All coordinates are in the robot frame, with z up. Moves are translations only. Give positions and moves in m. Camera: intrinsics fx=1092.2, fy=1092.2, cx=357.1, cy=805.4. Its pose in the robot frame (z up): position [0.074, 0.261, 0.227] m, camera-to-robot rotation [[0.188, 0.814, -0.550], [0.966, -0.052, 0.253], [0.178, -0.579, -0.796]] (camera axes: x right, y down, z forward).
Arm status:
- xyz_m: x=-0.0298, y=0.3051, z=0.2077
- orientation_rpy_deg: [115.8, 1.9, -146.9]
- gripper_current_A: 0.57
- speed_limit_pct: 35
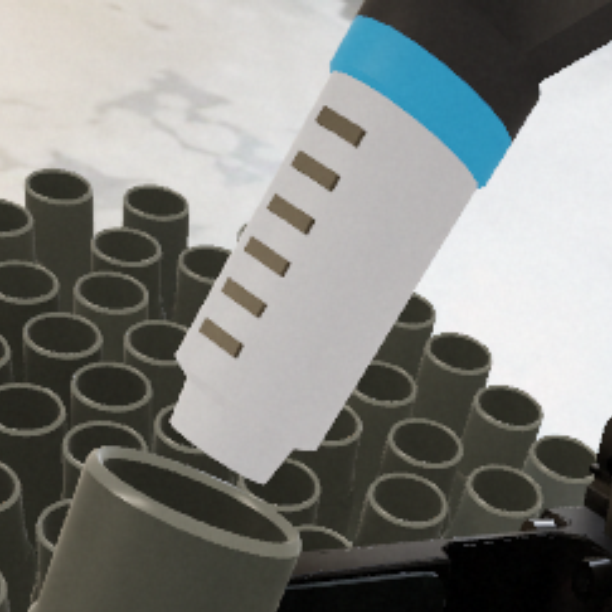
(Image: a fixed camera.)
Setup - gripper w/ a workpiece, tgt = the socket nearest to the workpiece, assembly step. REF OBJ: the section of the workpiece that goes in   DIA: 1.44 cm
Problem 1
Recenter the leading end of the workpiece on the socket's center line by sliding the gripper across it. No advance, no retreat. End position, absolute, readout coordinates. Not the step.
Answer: x=-0.0299, y=0.3049, z=0.2077
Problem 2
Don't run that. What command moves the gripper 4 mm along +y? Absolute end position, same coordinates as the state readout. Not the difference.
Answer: x=-0.0298, y=0.3091, z=0.2077
